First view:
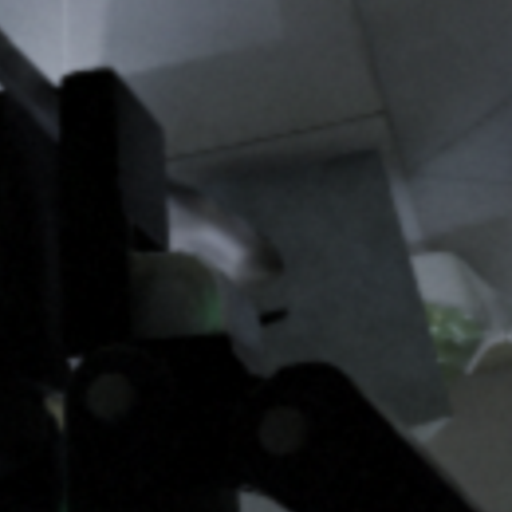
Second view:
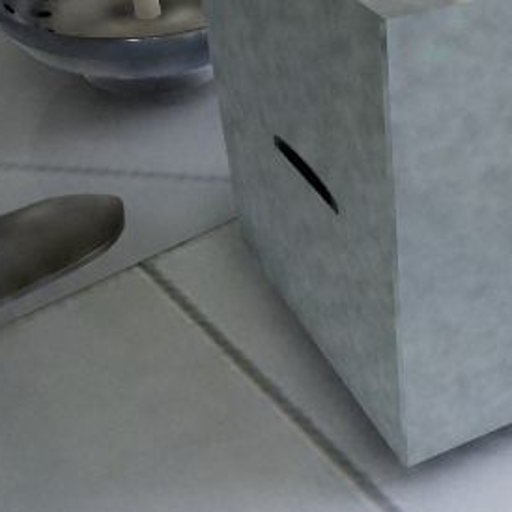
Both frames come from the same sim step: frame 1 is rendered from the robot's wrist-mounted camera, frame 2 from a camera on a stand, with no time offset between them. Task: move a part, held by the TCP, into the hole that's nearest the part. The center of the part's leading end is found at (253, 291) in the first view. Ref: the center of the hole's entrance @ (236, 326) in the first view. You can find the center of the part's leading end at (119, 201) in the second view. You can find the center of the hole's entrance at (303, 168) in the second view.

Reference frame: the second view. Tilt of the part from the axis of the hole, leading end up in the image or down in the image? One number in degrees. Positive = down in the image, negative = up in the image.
-9

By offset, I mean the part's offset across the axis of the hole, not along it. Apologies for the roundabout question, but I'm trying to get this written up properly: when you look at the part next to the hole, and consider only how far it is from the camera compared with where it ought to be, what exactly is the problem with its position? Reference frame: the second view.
It's too far from the camera

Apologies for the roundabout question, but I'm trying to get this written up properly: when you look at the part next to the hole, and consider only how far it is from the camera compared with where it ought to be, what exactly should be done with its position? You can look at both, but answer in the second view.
Move it closer to the camera

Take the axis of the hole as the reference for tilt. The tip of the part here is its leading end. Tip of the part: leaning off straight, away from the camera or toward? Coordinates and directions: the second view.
Away

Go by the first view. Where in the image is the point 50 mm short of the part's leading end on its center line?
(175, 217)

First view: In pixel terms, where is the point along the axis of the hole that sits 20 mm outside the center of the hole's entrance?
(233, 304)

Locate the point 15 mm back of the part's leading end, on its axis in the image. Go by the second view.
(27, 243)

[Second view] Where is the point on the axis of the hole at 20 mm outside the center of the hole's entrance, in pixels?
(183, 202)

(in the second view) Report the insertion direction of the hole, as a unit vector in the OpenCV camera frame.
[0.87, -0.30, 0.39]

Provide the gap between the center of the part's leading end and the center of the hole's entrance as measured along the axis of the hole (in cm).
2.85 cm

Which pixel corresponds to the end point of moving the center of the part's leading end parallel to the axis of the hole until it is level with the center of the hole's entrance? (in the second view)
(292, 154)

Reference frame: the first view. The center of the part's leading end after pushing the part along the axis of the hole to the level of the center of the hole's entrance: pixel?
(255, 323)
